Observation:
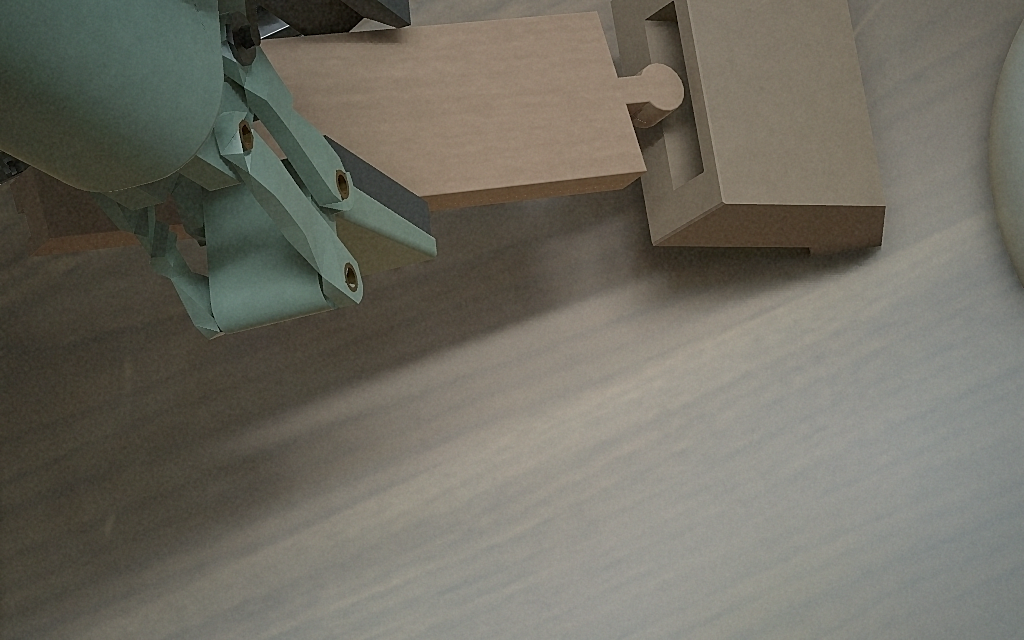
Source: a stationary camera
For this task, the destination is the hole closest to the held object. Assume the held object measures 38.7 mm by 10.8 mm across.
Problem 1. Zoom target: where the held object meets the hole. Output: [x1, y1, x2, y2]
[220, 0, 850, 630]
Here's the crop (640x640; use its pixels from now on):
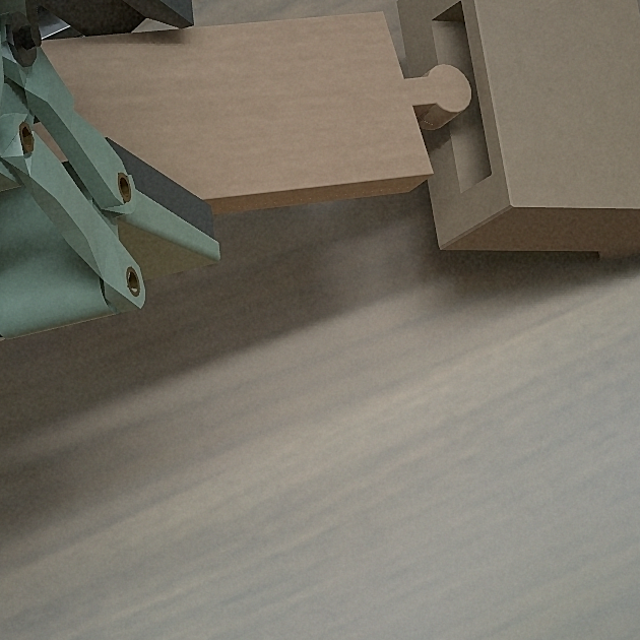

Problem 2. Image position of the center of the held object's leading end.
(457, 95)

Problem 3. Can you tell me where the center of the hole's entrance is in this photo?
(460, 96)

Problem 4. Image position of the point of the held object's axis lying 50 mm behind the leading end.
(272, 113)

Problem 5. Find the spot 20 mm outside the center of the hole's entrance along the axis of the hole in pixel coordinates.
(385, 94)

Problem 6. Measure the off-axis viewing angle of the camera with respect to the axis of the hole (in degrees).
56 degrees

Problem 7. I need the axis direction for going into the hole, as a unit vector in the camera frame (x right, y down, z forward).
[0.85, 0.00, 0.52]

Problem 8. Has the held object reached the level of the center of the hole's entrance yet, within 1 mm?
Yes

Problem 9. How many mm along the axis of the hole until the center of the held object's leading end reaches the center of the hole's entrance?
0.9 mm

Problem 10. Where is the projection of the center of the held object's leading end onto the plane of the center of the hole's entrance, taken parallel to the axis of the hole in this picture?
(461, 95)

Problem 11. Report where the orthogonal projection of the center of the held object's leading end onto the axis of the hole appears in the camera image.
(457, 96)

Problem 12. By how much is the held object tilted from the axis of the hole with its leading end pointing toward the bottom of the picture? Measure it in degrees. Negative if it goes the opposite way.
-6

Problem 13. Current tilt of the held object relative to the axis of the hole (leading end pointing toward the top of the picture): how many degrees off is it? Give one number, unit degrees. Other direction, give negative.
6

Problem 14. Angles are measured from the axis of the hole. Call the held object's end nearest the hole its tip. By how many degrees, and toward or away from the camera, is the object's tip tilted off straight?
3 degrees, away from the camera.

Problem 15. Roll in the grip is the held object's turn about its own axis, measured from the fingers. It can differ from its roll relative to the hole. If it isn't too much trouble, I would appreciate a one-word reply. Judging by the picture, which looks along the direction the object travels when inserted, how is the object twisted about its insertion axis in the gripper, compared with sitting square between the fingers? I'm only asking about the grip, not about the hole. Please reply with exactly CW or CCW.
CCW

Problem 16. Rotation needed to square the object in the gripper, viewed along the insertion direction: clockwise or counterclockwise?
Clockwise

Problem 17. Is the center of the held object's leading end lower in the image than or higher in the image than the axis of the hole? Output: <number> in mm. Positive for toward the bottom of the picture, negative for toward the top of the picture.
-0.3

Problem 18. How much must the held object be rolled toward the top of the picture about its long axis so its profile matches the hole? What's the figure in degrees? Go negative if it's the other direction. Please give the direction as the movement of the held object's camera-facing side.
-3

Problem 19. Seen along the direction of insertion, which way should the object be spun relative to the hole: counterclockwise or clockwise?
It should be spun clockwise.

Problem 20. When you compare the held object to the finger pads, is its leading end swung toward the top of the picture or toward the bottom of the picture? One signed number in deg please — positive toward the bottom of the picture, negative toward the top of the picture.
-11
